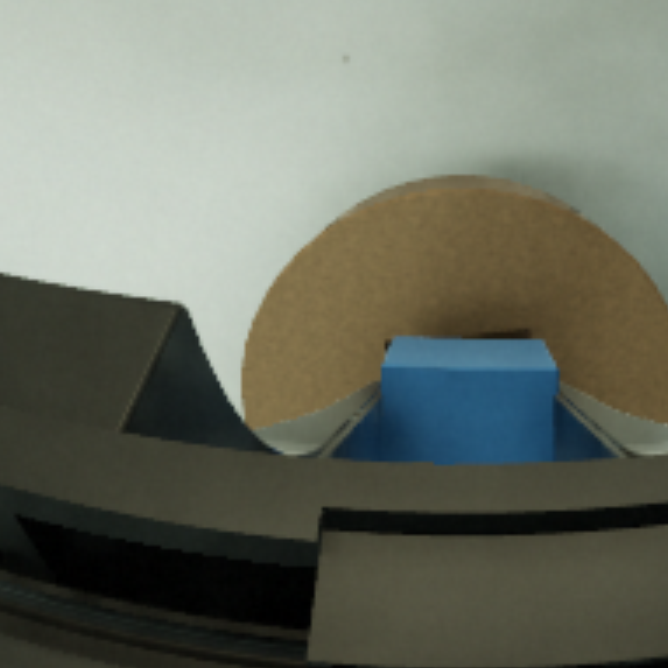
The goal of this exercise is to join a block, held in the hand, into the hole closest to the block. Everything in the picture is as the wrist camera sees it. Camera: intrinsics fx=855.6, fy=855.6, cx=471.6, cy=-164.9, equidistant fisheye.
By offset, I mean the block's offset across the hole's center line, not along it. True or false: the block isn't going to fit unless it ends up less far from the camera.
False

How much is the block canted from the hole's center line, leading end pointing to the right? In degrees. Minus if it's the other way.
0.0

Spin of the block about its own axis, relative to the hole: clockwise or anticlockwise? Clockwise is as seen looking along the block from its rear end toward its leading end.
Clockwise

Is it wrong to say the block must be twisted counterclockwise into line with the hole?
No

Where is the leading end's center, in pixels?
(466, 407)

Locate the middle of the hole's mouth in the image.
(463, 401)

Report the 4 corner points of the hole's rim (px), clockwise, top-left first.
(384, 340), (529, 328), (541, 455), (399, 467)

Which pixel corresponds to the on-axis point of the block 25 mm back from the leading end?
(468, 443)

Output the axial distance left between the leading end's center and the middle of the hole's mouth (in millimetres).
12.7 mm

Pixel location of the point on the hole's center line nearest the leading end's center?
(464, 421)

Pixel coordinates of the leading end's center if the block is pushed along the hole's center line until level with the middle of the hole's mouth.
(465, 387)
